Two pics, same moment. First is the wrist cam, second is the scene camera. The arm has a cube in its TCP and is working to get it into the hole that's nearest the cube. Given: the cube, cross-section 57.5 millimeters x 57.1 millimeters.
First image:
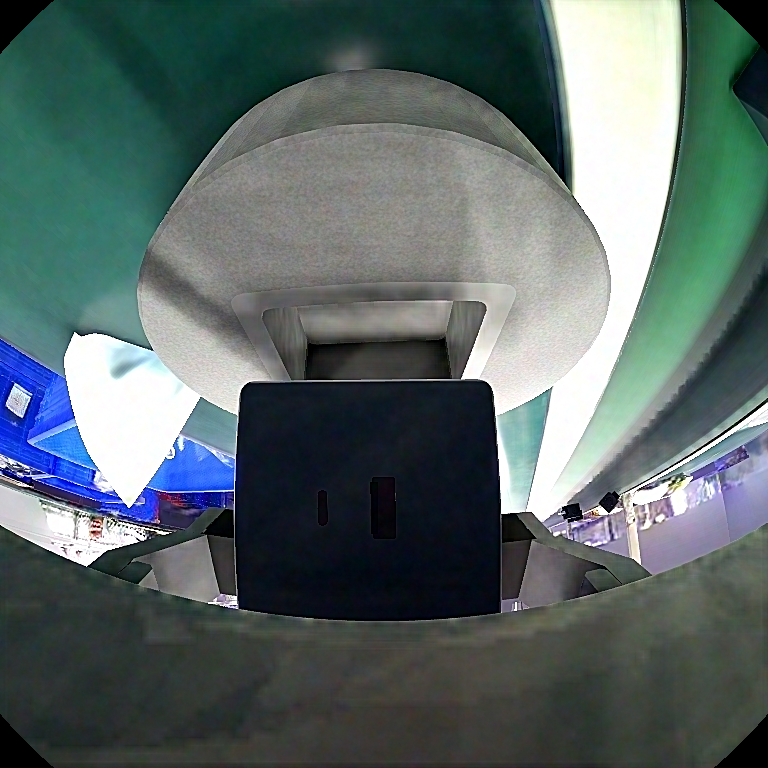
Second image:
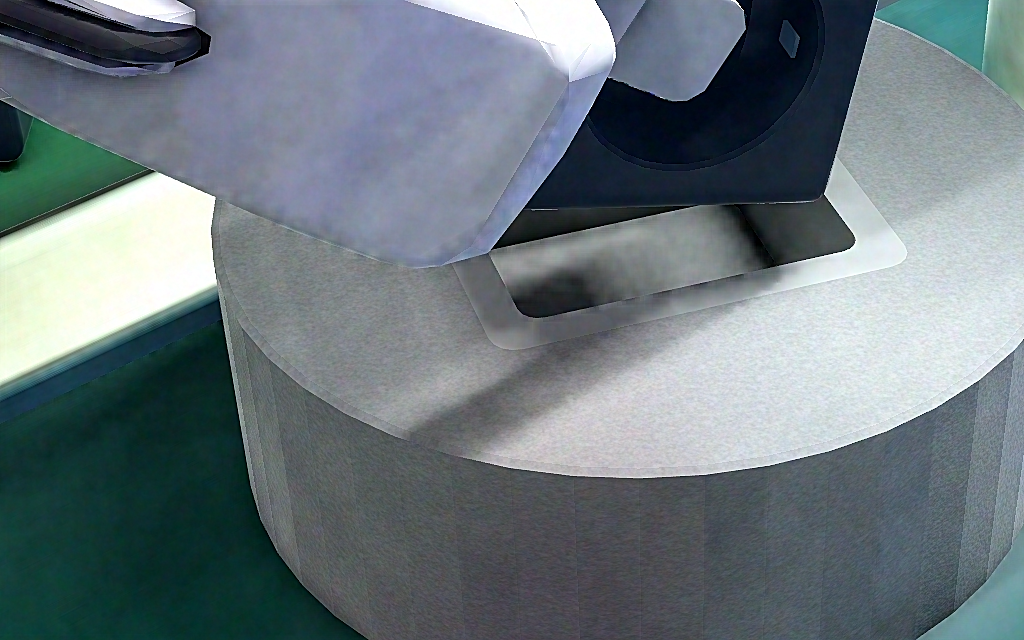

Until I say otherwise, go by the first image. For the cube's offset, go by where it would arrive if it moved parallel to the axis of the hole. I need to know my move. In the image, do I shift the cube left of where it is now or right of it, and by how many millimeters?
Right of it, 2.9 mm
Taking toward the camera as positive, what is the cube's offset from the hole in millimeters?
4.4 mm
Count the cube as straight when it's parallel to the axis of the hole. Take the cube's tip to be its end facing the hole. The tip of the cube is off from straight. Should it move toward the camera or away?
away
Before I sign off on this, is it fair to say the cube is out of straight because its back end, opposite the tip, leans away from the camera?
Yes
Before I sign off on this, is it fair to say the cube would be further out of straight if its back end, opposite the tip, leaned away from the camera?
Yes
